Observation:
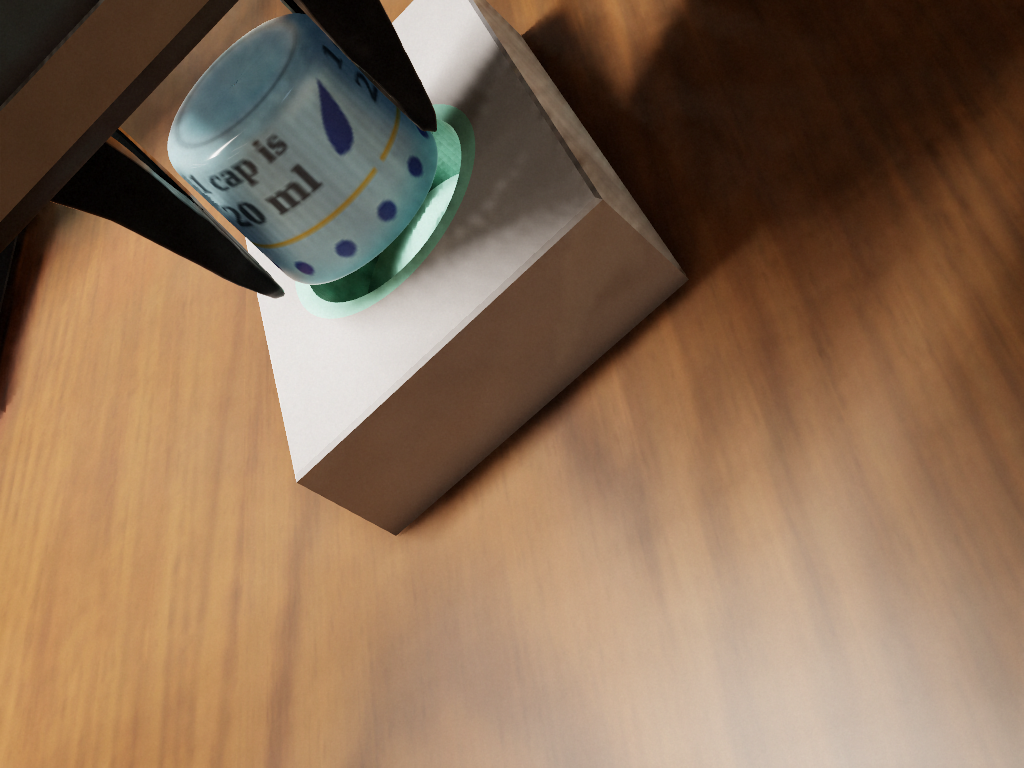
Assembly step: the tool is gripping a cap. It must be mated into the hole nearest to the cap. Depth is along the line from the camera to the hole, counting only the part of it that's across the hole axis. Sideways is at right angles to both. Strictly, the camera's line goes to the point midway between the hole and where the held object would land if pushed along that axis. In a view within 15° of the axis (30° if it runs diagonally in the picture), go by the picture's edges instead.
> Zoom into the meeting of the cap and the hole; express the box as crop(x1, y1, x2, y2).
crop(100, 40, 540, 480)
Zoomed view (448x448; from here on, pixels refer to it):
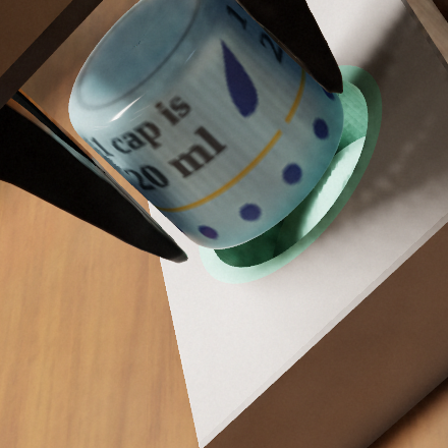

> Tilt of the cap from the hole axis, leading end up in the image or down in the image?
down

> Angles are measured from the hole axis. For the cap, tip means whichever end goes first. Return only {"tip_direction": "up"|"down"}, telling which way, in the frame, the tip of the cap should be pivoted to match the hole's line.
{"tip_direction": "up"}

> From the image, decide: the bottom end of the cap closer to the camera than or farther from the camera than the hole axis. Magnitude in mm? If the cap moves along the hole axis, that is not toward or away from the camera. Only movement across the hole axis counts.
closer, 1.8 mm

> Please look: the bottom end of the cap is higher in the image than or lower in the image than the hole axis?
lower

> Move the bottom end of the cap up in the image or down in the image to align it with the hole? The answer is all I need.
up

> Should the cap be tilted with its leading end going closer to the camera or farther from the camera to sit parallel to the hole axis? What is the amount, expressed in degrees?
closer, 1 deg

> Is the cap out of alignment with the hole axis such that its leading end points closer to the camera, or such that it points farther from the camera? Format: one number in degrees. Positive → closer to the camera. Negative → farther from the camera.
-1

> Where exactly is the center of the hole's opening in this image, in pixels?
(285, 171)

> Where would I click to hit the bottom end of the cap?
(266, 169)

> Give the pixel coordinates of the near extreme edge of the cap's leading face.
(308, 202)

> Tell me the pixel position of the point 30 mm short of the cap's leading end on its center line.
(138, 45)

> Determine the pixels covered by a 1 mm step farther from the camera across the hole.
2.9

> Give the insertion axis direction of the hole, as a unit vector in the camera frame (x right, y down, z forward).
[0.64, 0.45, 0.62]

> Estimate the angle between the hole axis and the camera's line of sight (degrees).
62 deg

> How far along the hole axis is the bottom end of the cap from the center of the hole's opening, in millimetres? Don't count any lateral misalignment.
4.1 mm

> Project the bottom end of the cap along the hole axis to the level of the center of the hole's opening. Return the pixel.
(284, 182)

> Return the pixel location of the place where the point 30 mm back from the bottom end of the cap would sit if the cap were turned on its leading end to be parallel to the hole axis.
(123, 60)
